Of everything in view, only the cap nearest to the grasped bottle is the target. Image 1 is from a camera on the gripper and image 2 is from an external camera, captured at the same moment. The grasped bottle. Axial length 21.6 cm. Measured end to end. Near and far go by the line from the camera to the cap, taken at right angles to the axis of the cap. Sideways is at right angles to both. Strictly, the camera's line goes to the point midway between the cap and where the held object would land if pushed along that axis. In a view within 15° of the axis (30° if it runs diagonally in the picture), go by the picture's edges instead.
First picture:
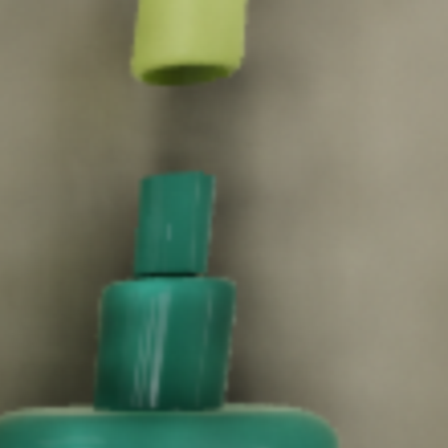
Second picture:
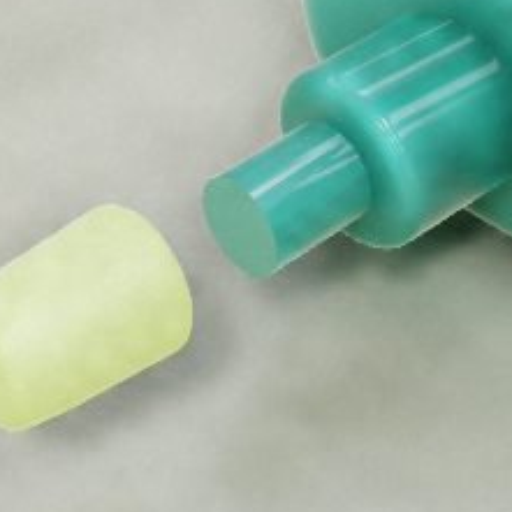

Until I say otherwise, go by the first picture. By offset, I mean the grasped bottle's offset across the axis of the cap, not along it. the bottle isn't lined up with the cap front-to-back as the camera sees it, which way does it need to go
forward, toward the camera
